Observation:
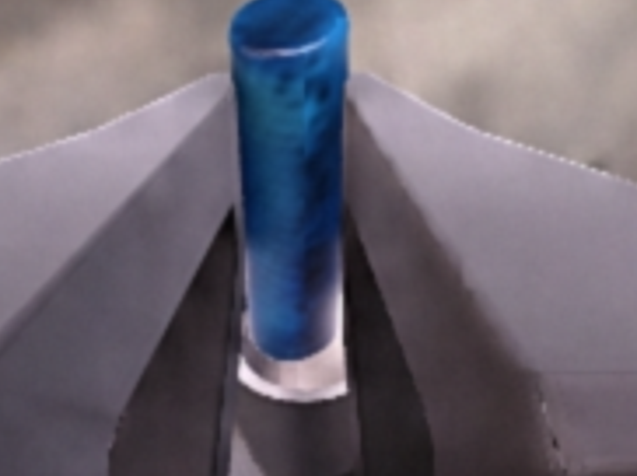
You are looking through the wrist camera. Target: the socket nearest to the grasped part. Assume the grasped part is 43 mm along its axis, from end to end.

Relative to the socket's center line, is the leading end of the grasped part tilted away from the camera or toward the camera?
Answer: Away
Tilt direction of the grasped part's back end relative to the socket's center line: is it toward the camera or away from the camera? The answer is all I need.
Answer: Toward
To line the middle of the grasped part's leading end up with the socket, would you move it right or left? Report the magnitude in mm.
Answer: Right, 1.7 mm
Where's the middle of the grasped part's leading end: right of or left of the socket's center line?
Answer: Left
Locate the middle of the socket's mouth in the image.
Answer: x=311, y=339
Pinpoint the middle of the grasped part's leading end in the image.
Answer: x=295, y=329
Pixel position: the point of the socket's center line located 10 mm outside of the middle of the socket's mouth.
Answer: x=309, y=271
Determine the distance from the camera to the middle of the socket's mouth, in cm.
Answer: 12.3 cm
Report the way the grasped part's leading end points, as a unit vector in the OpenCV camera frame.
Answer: [-0.01, 0.71, 0.70]
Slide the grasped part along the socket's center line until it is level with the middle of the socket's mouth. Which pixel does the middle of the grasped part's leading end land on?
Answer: x=296, y=342
